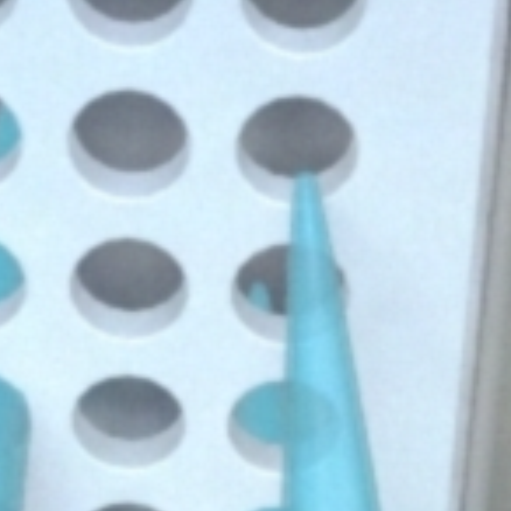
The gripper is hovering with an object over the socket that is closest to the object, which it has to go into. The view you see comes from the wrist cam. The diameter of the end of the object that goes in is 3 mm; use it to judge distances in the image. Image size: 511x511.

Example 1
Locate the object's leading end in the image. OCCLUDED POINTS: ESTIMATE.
(305, 179)
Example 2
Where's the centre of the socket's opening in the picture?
(296, 152)
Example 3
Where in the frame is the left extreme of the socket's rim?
(236, 154)
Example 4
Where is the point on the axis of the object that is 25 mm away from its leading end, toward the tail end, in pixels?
(328, 479)
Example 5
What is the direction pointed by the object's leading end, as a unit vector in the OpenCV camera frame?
[-0.06, -0.78, 0.62]
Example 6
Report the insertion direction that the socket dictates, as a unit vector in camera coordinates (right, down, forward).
[-0.02, -0.60, 0.80]
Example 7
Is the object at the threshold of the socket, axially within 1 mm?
yes
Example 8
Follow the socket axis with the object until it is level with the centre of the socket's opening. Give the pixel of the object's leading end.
(305, 177)
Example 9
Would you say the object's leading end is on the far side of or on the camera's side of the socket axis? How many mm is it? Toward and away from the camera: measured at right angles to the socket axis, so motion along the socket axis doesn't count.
far side, 1.8 mm
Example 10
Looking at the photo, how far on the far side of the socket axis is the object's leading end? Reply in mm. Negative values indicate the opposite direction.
1.8
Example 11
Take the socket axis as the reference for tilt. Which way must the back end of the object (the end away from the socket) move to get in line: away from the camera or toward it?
Toward it
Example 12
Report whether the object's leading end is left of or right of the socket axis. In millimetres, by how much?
right, 0.5 mm
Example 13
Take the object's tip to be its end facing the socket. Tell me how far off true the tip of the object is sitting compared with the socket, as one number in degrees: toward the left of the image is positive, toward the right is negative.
2°
